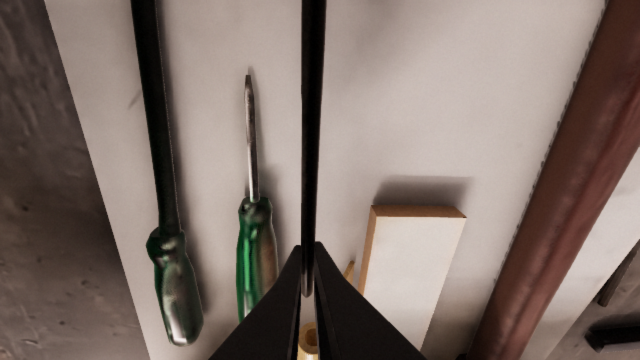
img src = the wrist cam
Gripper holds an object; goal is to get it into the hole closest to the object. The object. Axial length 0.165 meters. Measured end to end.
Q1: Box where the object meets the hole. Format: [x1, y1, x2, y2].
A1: [240, 240, 360, 360]
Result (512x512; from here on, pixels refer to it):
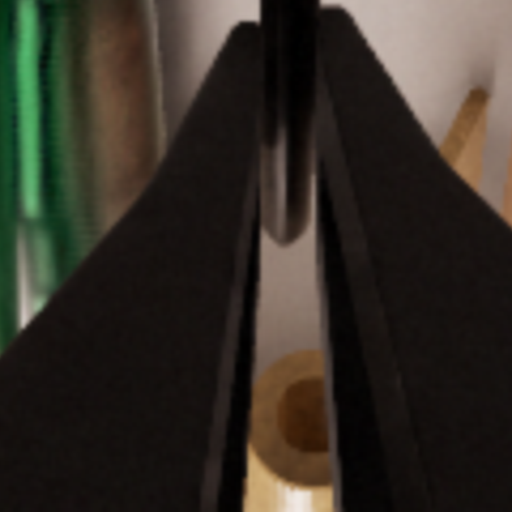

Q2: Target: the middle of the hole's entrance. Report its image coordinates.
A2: (314, 414)

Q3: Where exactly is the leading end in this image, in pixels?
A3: (285, 241)

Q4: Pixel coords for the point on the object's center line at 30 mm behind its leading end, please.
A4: (289, 68)

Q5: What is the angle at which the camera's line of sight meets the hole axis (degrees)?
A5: 34°

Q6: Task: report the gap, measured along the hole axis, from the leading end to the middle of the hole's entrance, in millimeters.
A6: 21.9 mm

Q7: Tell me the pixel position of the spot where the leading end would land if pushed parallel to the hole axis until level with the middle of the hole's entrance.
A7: (282, 362)

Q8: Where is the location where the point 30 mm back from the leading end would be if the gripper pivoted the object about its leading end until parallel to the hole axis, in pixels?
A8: (288, 47)

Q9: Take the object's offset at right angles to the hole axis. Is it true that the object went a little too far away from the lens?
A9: Yes

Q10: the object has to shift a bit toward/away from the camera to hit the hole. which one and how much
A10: toward, 6.8 mm

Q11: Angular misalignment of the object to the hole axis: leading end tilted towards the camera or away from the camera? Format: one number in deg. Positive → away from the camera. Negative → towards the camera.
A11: +6

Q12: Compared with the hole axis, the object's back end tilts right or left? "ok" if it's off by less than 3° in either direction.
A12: ok
